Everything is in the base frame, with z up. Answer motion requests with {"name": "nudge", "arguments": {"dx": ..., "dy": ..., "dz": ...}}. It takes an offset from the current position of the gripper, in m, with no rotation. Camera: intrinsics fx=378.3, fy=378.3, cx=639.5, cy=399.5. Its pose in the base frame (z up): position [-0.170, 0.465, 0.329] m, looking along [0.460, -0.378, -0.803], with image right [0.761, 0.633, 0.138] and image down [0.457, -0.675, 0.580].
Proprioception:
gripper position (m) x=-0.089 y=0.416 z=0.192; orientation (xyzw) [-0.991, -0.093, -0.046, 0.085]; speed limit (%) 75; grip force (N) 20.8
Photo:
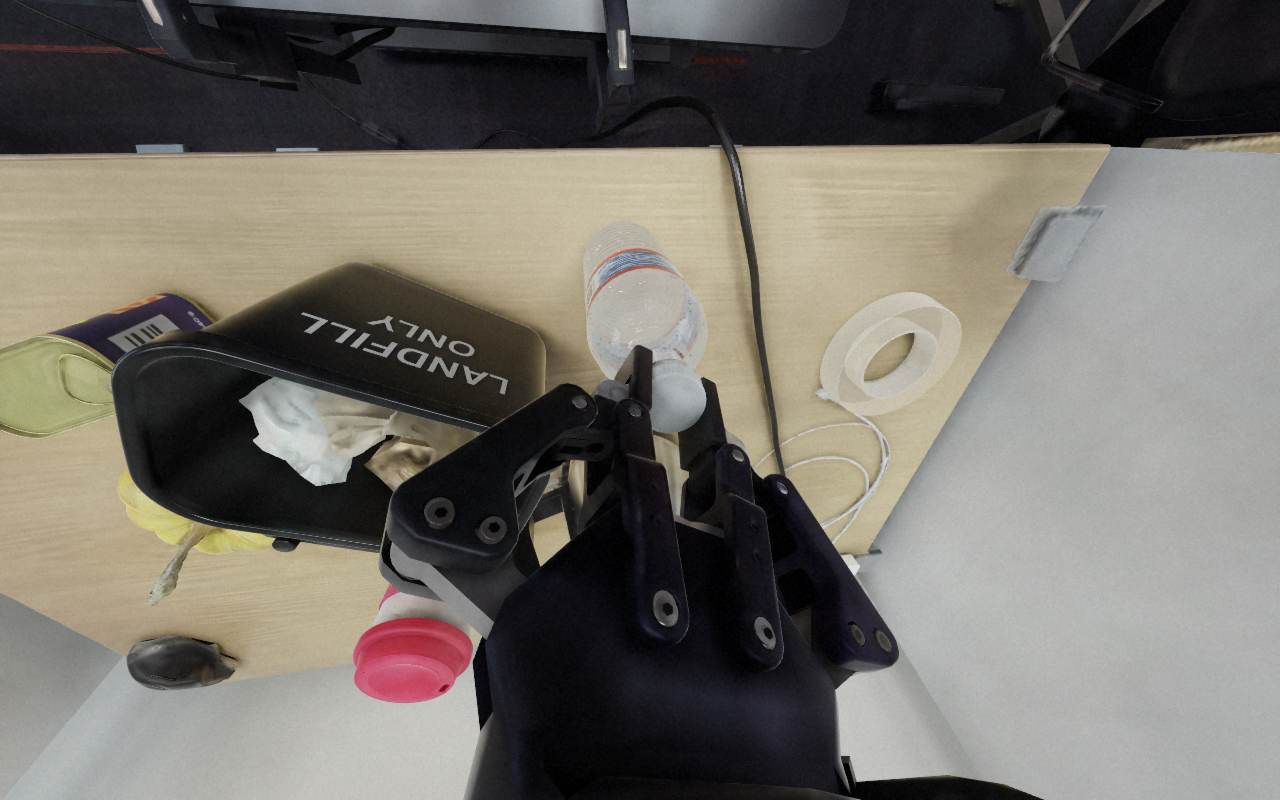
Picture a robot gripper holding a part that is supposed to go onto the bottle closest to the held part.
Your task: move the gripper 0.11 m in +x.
{"name": "nudge", "arguments": {"dx": 0.110, "dy": 0.000, "dz": 0.000}}
